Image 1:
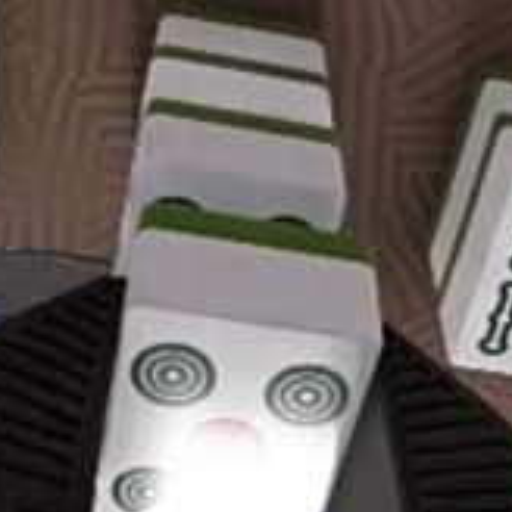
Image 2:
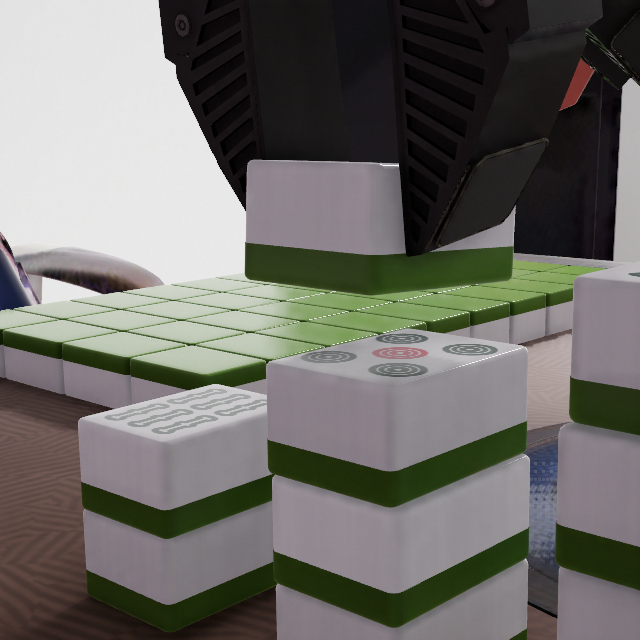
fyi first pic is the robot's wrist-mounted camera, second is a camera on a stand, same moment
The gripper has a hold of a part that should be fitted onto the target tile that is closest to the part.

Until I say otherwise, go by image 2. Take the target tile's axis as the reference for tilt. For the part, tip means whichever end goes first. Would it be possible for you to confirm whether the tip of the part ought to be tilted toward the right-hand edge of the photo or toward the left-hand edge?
It ought to be tilted toward the right-hand edge.

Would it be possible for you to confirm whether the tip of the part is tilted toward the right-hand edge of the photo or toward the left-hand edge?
It is tilted toward the left-hand edge.

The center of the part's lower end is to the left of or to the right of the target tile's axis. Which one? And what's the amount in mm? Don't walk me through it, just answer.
Left, 3.9 mm

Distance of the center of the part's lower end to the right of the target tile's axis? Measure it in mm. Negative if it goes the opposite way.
-3.9

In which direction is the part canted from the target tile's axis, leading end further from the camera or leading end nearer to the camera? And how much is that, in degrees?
Nearer, 3°
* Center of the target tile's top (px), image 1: (216, 296)
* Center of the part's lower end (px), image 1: (231, 338)
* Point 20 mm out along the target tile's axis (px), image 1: (212, 366)
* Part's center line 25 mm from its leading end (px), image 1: (225, 448)
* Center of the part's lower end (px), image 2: (381, 280)
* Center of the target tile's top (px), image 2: (400, 352)
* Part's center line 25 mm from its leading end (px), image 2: (385, 163)
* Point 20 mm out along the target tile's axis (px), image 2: (399, 261)
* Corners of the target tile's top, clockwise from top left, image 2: (260, 361), (406, 326), (533, 345), (391, 387)
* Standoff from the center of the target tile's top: 16.0 mm
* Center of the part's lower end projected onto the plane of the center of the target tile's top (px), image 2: (381, 353)
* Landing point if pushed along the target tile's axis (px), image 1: (233, 283)

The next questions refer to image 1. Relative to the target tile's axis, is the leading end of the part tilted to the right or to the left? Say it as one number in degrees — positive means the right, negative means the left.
1

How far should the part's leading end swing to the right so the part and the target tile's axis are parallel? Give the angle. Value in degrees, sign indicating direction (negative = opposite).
-1

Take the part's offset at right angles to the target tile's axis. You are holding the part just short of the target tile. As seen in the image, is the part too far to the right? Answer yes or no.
Yes
